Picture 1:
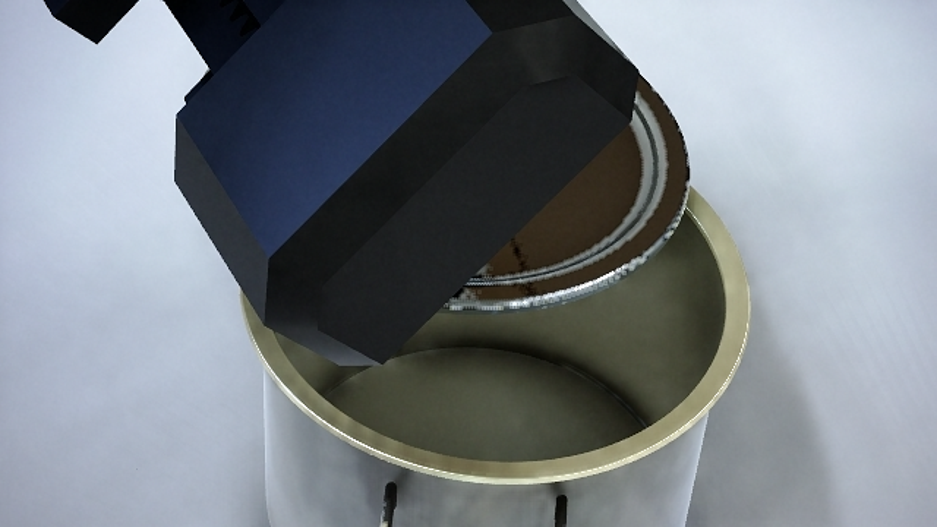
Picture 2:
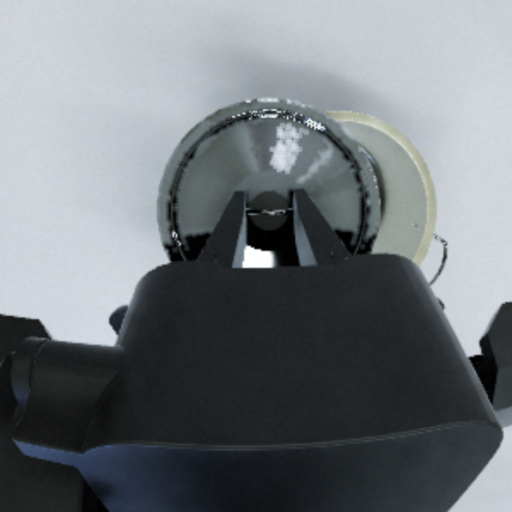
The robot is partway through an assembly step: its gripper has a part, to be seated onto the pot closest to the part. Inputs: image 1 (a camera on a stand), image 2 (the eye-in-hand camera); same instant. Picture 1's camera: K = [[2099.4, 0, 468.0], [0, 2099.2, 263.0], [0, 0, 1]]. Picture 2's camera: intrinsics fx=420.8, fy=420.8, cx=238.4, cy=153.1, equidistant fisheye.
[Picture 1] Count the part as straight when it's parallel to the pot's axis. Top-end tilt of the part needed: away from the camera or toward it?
The top end needs tilting 4.1° toward the camera.

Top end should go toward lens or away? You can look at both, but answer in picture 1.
toward

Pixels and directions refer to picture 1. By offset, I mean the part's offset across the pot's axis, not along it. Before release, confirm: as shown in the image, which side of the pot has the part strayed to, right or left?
Left

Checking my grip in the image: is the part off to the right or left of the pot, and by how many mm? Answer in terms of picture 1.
Left, 12.7 mm

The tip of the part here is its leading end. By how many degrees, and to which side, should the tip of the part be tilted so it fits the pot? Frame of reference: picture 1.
3.8° to the right

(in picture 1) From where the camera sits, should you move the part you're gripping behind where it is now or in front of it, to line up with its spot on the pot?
In front

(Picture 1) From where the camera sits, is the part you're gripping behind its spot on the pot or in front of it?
Behind

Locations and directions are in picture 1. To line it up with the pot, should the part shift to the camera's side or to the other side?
the camera's side
